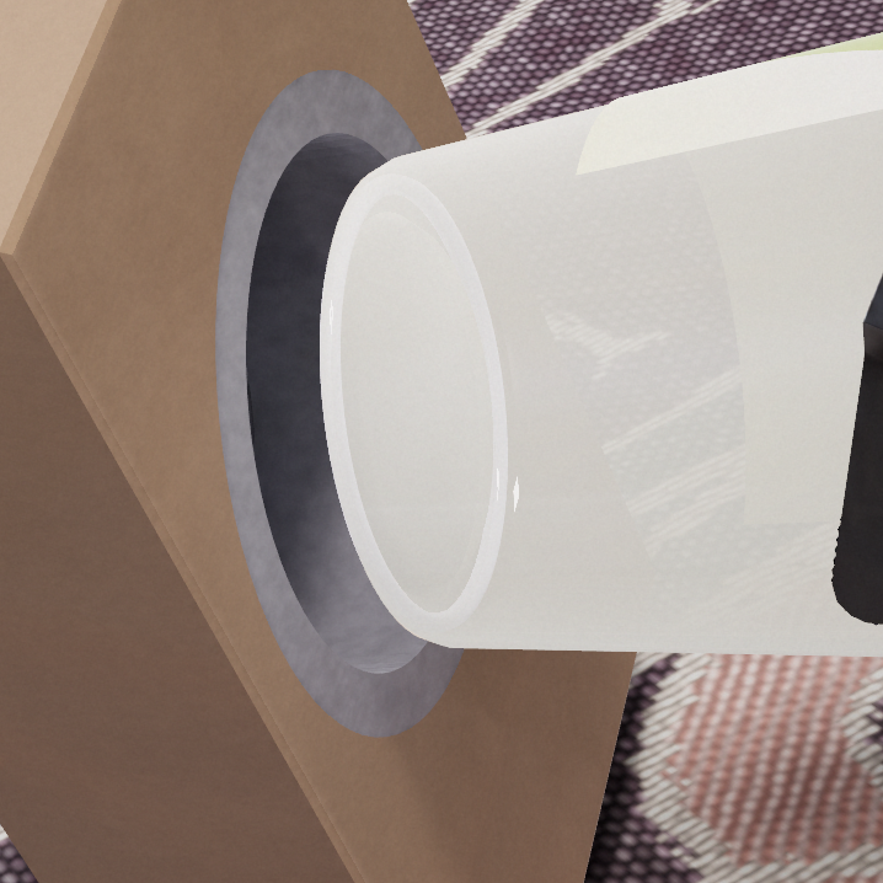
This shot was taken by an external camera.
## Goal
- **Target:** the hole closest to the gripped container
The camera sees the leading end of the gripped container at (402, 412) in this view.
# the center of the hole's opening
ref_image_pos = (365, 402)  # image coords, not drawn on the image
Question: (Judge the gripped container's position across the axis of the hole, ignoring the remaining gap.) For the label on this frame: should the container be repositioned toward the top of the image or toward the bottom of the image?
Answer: Top
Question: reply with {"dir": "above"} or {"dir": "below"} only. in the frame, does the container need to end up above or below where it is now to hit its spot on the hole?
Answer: {"dir": "above"}
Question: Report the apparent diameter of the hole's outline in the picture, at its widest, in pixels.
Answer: 541 px
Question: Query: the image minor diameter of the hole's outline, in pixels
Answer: 218 px
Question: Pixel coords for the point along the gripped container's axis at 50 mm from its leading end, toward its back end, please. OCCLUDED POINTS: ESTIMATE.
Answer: (835, 356)
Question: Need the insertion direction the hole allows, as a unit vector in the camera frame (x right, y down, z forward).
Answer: [-0.89, 0.08, 0.45]
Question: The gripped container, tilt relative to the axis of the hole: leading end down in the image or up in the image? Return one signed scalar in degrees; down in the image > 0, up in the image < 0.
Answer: +2
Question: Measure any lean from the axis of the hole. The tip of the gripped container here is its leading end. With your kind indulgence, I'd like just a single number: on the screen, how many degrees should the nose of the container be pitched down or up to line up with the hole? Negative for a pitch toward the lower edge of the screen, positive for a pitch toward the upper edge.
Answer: +2°
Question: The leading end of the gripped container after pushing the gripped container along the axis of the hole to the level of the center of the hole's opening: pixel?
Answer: (375, 414)
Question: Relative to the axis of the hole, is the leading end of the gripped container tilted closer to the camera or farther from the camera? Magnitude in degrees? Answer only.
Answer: Closer, 2 degrees
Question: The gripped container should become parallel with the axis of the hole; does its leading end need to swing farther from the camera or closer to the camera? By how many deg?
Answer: Farther, 2 degrees
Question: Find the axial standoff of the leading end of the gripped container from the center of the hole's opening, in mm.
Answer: 3.3 mm
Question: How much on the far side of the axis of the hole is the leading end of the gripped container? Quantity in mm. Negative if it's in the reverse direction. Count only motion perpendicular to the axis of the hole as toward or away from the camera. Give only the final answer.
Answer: +2.6
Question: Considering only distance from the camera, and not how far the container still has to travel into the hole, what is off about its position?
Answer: It is too far from the camera
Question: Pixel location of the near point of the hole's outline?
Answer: (248, 412)
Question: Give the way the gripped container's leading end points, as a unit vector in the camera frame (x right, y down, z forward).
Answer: [-0.90, 0.12, 0.41]
